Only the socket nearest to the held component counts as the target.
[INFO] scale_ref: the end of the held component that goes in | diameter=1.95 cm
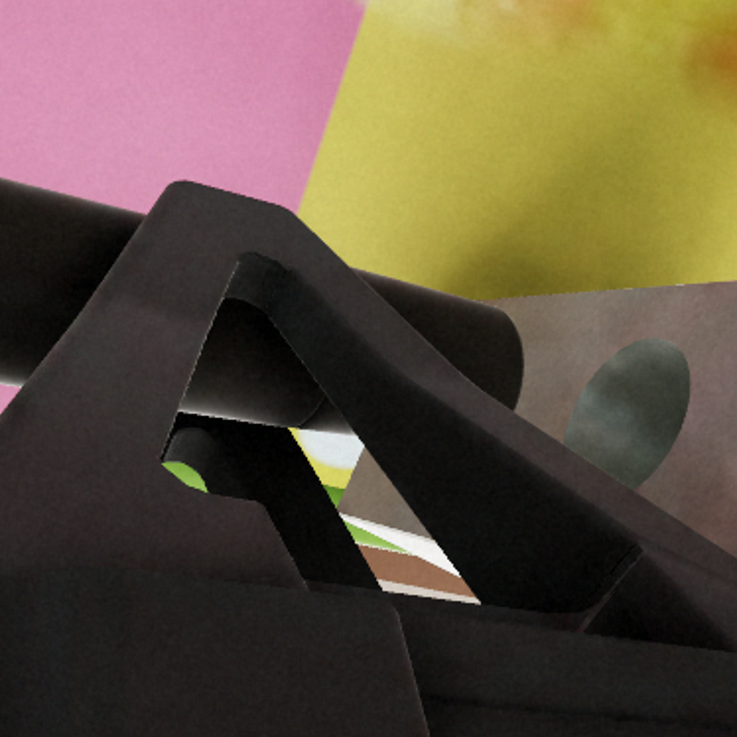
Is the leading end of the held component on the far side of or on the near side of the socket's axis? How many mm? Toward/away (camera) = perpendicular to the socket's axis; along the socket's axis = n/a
5 mm to the near side
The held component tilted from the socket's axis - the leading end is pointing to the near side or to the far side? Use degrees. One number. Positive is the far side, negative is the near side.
+7
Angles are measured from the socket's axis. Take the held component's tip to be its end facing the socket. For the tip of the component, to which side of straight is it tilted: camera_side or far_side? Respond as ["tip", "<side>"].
["tip", "far_side"]
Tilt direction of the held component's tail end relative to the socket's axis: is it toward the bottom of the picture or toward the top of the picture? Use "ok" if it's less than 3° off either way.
down
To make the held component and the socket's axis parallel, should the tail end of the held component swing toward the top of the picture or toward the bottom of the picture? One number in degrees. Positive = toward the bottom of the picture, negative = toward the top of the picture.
-15
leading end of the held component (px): [482, 378]
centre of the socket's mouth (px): [623, 418]
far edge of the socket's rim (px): [580, 394]
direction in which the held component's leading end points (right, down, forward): [0.87, 0.22, 0.44]
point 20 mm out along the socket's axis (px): [507, 350]
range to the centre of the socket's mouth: 16.6 cm
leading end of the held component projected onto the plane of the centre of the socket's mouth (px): [625, 459]
